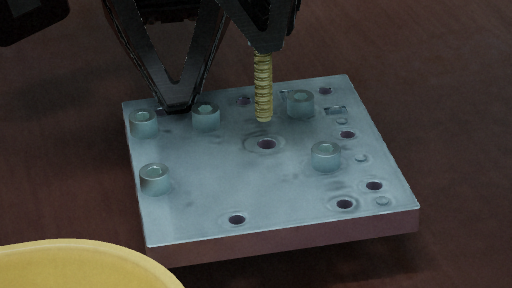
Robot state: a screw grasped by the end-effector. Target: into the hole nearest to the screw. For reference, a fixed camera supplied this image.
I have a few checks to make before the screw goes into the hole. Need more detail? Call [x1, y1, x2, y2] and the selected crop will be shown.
[200, 50, 330, 180]
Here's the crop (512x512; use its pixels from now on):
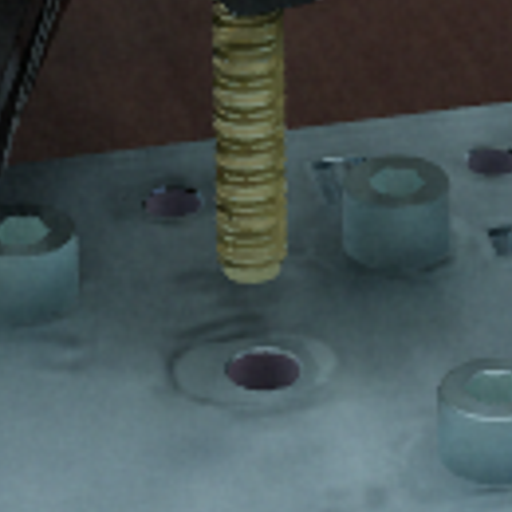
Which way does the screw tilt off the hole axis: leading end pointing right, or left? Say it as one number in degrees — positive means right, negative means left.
-1
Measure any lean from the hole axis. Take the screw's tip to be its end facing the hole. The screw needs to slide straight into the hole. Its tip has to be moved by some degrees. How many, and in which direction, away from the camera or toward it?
6 degrees, away from the camera.
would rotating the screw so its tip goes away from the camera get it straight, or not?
yes
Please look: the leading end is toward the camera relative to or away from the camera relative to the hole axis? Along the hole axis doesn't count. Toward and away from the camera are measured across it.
away
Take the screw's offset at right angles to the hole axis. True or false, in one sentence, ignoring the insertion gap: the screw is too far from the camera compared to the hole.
True, it is too far from the camera.
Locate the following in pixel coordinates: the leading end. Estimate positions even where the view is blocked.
[250, 271]
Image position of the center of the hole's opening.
[264, 369]
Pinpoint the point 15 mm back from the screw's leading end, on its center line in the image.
[249, 148]
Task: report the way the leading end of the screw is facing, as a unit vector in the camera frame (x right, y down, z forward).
[0.02, 0.89, 0.45]
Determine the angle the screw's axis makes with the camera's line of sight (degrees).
64
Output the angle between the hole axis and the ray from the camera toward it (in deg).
57
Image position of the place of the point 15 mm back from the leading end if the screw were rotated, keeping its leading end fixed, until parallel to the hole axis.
[247, 155]
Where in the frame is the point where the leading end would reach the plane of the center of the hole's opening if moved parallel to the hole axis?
[252, 328]
